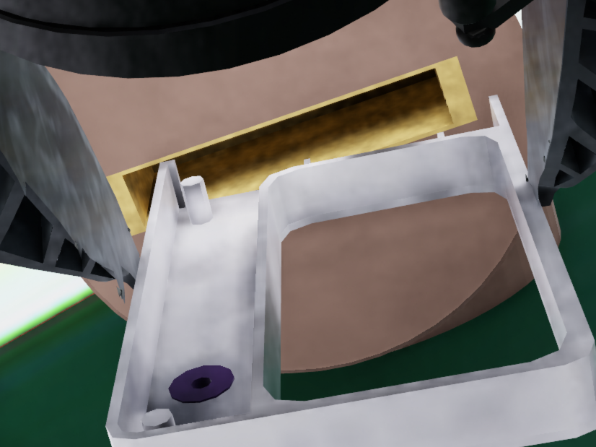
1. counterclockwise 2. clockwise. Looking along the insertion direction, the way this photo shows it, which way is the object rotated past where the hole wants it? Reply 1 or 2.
2

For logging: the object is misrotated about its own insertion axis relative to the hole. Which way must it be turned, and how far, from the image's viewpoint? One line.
counterclockwise 8 degrees

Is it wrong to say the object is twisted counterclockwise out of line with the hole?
Yes

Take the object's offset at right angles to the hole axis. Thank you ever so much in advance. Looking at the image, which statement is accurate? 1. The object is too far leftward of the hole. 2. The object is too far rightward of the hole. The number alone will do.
2

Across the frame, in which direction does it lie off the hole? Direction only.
right

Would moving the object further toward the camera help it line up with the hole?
No

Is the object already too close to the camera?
Yes

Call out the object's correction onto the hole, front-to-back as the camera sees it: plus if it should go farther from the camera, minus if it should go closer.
+3.2 mm
